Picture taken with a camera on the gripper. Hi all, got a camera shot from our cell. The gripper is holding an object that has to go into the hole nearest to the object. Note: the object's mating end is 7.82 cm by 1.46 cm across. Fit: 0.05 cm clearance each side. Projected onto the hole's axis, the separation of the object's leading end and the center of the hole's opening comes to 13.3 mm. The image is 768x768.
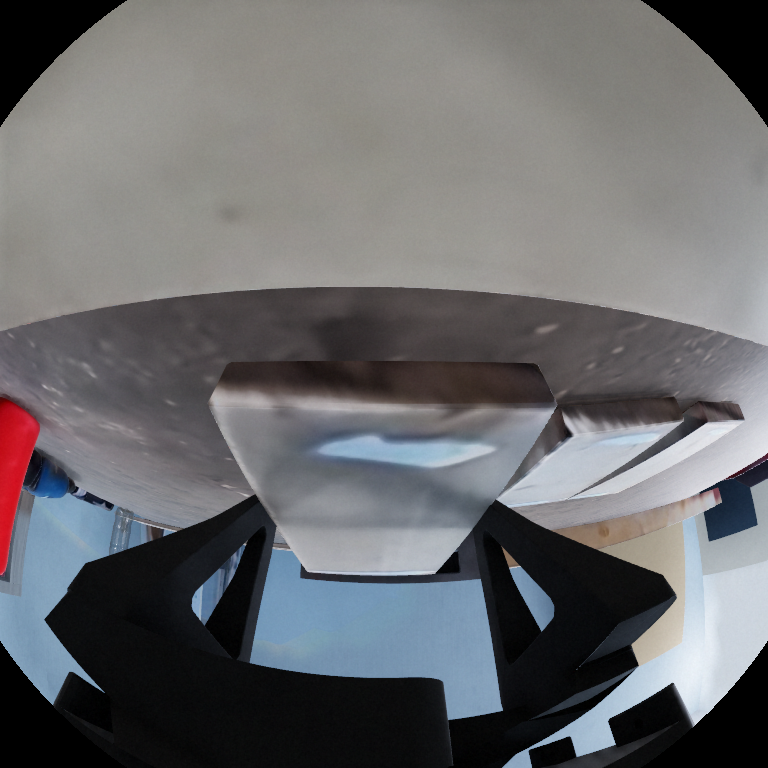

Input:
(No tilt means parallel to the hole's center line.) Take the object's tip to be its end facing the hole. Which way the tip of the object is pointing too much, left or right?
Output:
It points too much to the left.
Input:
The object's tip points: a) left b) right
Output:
a
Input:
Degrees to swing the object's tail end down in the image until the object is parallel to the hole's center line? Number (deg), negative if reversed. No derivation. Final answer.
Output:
13
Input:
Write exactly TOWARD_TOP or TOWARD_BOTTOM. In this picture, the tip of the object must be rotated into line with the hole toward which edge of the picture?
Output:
TOWARD_TOP
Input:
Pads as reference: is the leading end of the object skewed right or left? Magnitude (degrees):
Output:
1 degree left
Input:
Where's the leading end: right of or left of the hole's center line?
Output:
left
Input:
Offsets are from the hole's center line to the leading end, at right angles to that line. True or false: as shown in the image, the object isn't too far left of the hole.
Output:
False
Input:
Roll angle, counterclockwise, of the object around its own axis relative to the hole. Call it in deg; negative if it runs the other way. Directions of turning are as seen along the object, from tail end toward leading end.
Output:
1
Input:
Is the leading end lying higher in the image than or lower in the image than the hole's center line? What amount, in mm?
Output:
0.3 mm lower
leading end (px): x=370, y=564
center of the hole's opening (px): x=397, y=564
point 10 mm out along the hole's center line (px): x=395, y=564
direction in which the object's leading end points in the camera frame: [-0.04, 0.72, 0.69]
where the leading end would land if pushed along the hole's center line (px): x=375, y=564
